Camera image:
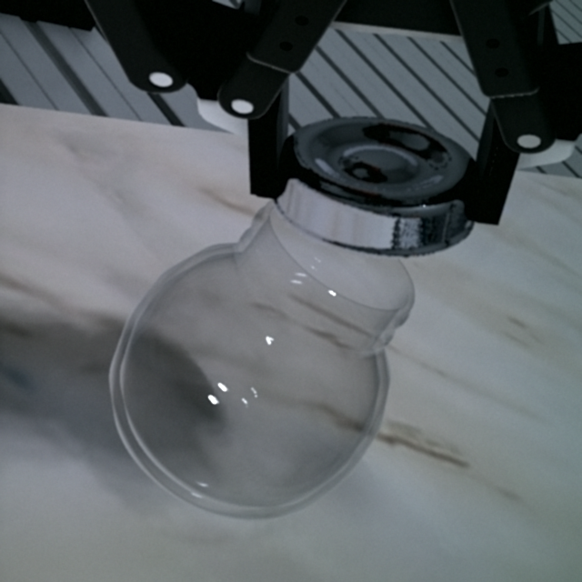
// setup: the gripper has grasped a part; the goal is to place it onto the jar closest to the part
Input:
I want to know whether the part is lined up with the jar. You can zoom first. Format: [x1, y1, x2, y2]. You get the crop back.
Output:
[190, 80, 540, 430]
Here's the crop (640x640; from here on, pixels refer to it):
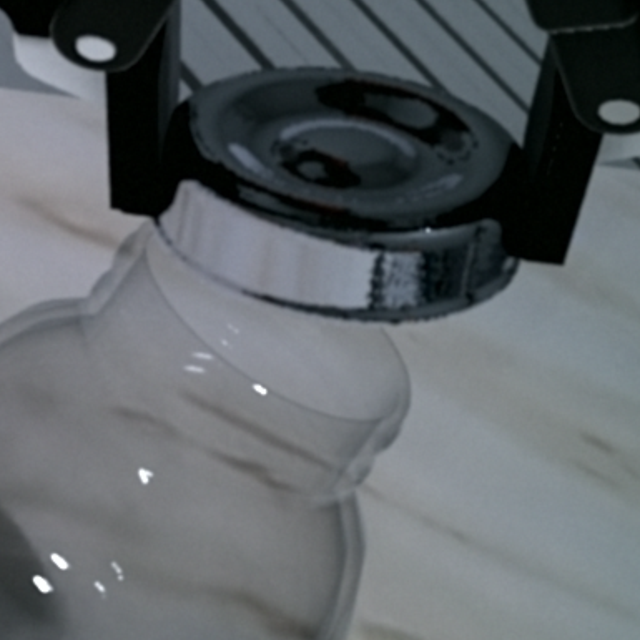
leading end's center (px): [335, 231]
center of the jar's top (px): [277, 314]
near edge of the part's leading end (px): [287, 318]
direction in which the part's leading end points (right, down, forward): [-0.09, 0.84, 0.54]
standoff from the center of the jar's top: 15.9 mm
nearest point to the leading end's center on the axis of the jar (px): [336, 231]
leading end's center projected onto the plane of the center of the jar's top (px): [276, 314]
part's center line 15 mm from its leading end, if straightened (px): [393, 148]
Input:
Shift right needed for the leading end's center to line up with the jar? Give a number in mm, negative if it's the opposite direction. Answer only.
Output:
+0.2
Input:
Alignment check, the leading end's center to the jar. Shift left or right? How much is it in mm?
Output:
right, 0.2 mm
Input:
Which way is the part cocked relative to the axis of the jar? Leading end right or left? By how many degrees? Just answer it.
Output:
right, 23.9°
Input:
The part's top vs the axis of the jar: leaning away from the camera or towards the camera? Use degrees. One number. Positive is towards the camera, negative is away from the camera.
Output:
+9.2
